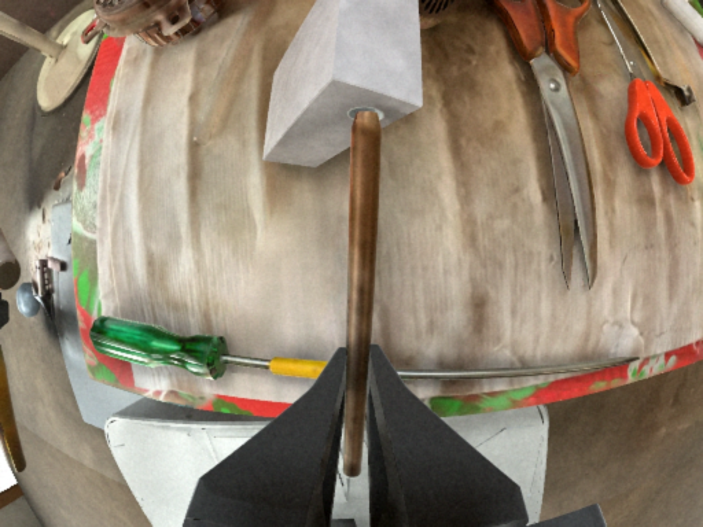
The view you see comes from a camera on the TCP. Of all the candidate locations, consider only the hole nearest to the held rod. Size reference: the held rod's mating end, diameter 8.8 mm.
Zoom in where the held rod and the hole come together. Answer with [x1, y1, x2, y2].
[250, 40, 460, 250]
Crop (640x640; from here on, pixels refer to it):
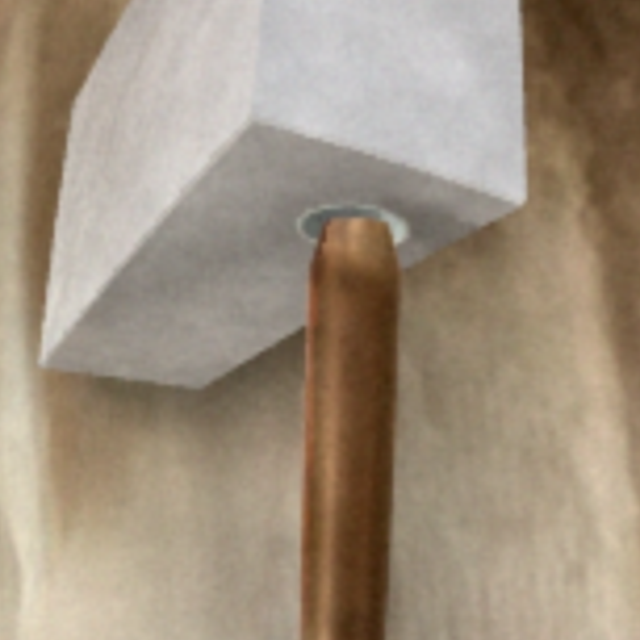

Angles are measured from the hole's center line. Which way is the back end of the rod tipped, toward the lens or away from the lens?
Away from the lens

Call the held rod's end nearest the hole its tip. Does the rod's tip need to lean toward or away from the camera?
It needs to lean away from the camera.

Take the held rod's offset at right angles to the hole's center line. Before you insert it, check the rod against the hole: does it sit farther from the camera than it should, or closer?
Closer

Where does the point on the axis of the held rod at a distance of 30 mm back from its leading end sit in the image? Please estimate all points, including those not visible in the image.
(345, 529)

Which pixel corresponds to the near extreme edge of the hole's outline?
(354, 206)

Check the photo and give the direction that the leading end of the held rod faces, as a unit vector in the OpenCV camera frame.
[0.03, -0.95, -0.32]

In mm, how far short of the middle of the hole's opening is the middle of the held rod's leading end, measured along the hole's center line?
3.0 mm

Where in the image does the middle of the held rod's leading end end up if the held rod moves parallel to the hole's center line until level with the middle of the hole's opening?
(357, 195)

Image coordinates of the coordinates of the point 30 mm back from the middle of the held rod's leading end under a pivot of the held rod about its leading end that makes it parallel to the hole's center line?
(341, 531)
